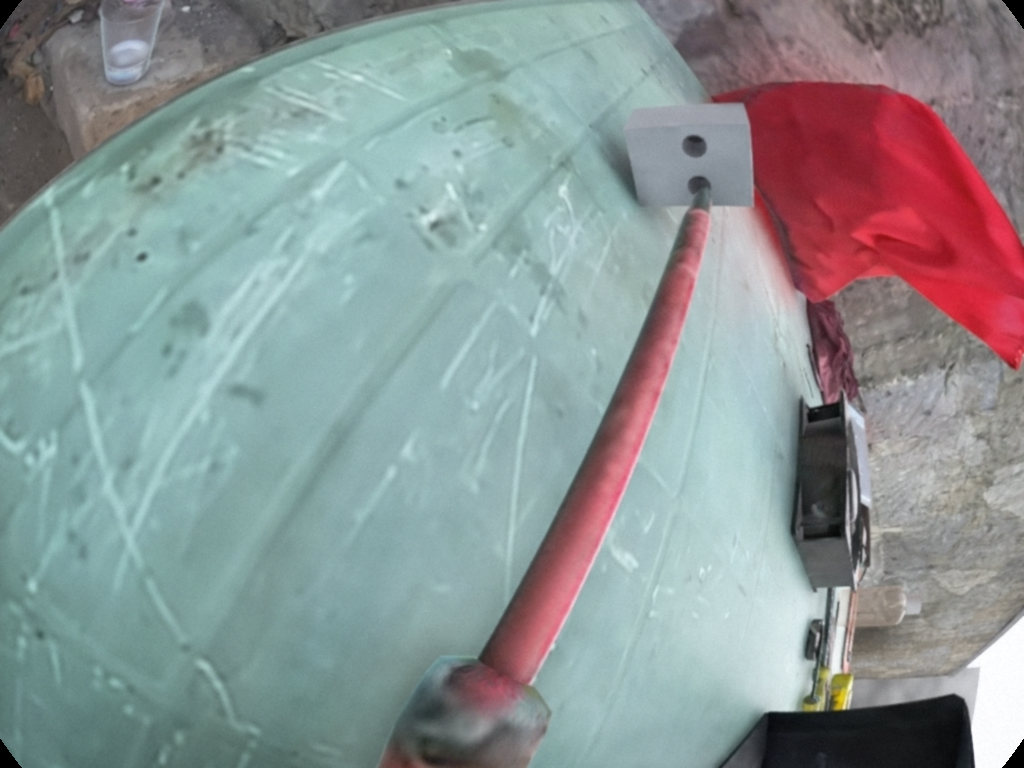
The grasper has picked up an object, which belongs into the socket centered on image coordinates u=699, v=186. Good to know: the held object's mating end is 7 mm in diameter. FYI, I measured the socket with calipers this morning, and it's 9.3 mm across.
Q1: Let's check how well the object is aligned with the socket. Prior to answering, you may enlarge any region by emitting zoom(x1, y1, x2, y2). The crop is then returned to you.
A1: zoom(610, 110, 770, 270)
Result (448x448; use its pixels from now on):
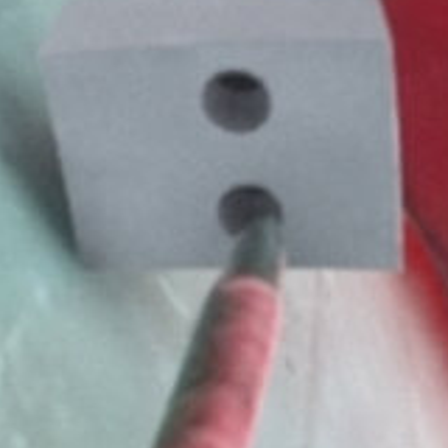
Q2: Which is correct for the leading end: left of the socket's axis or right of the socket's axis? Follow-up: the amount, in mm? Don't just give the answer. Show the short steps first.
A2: Leading end at (267, 225), socket at (250, 214)
Gap along the axis ≈ 18.6 mm
Pushed straight in, it lands at (268, 164)
Its miss has a component of 16.7 px right
Scale that way ≈ 7.37 px/mm
Offset = 16.7 / 7.37 = 2.3 mm
=> 2.3 mm right
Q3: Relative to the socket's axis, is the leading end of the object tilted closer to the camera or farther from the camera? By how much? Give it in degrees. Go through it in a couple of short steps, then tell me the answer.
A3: If it were straight, the object would be seen about 27° from end-on
It's seen about 25° from end-on
Its rear end leans 27 - 25 = 2° closer to the camera, so its leading end points farther from the camera
=> 2° farther
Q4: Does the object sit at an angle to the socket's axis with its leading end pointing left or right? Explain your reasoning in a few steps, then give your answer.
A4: Leading end at (267, 225)
30 mm back along its center line: (231, 345)
If it were straight, that would be at (260, 357)
The difference has a component of 29.6 px left
At about 9.79 px/mm, that's 29.6 / 9.79 = 3.0 mm
Its rear end leans asin(3.0 / 30) = 6° that way, so its leading end points right
=> Right
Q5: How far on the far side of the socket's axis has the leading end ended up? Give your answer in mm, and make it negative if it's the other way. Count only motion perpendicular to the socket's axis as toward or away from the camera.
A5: -7.9
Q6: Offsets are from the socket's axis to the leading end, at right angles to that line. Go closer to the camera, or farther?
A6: Farther.
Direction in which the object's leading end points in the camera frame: [0.46, -0.73, 0.50]
